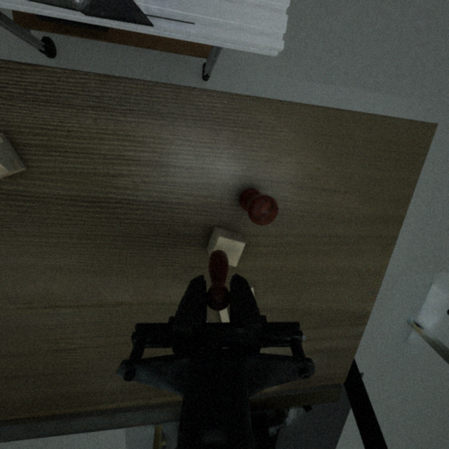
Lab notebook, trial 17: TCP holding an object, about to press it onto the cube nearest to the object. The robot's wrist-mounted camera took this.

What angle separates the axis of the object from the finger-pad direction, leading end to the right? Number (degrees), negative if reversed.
0
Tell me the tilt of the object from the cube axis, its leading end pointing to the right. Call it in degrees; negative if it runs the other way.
9
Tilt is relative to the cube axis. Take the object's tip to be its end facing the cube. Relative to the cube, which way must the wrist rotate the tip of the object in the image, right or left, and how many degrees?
Left, 9 degrees
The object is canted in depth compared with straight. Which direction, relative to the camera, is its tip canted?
Away from the camera
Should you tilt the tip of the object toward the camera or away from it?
toward
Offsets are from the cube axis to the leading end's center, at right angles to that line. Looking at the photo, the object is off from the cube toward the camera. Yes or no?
Yes
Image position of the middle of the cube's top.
(228, 252)
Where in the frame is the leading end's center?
(218, 257)
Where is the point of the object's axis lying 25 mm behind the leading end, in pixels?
(218, 270)
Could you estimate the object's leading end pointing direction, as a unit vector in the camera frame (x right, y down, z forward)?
[-0.02, -0.33, 0.94]
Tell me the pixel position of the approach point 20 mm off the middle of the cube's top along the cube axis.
(232, 261)
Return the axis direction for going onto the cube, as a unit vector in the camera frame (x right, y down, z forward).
[-0.18, -0.33, 0.93]
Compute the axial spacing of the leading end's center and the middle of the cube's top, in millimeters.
9
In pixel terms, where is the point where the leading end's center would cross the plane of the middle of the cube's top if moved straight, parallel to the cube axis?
(217, 253)
